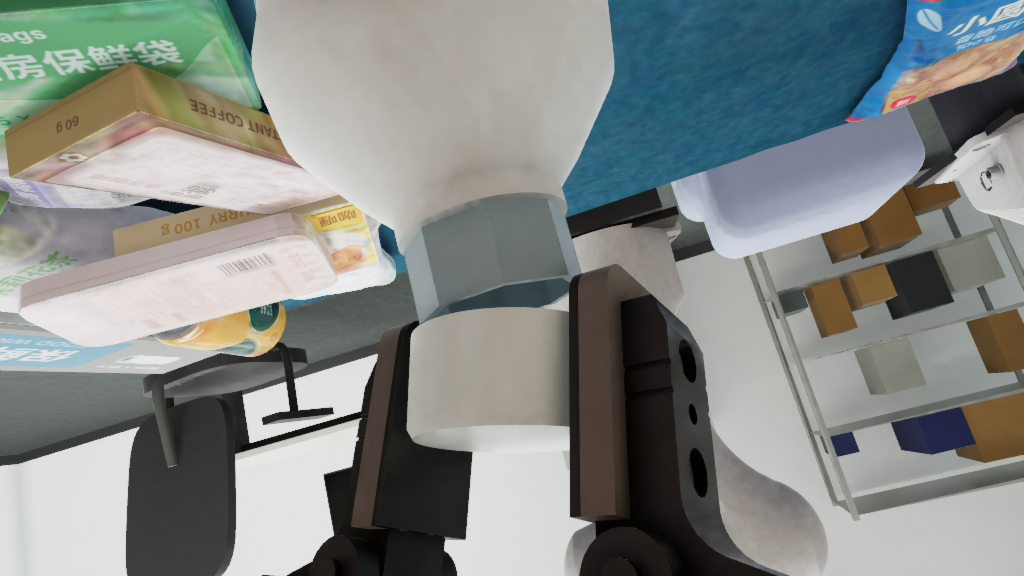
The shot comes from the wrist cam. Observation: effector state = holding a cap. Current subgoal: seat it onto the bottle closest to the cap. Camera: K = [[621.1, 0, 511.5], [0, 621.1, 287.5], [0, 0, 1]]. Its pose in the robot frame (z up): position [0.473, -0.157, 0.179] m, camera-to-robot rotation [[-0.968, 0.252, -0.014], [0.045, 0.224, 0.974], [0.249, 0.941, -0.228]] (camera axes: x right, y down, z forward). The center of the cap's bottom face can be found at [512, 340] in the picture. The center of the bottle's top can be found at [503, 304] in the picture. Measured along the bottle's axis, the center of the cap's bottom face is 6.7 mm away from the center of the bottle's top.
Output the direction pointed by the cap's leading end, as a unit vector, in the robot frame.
[-0.24, 0.15, -0.96]
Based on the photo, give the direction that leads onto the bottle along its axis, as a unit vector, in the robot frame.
[0.00, 0.00, -1.00]
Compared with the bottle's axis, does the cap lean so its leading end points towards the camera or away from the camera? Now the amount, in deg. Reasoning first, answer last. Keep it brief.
If it were straight, the cap would be seen about 82° from end-on
It's seen about 74° from end-on
Its rear end leans 82 - 74 = 8° towards the camera, so its leading end points away from the camera
=> away, 8 deg
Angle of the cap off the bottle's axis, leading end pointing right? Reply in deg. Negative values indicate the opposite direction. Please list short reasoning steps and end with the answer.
Leading end at [512, 340]
10 mm back along its center line: [513, 396]
If it were straight, that would be at [527, 395]
The difference has a component of 13.6 px left
At about 5.76 px/mm, that's 13.6 / 5.76 = 2.4 mm
Its rear end leans asin(2.4 / 10) = 14° that way, so its leading end points right
=> 14
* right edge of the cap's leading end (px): [614, 338]
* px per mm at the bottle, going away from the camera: 1.1
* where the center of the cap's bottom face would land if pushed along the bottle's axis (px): [503, 305]
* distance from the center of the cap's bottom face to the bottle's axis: 0.8 mm
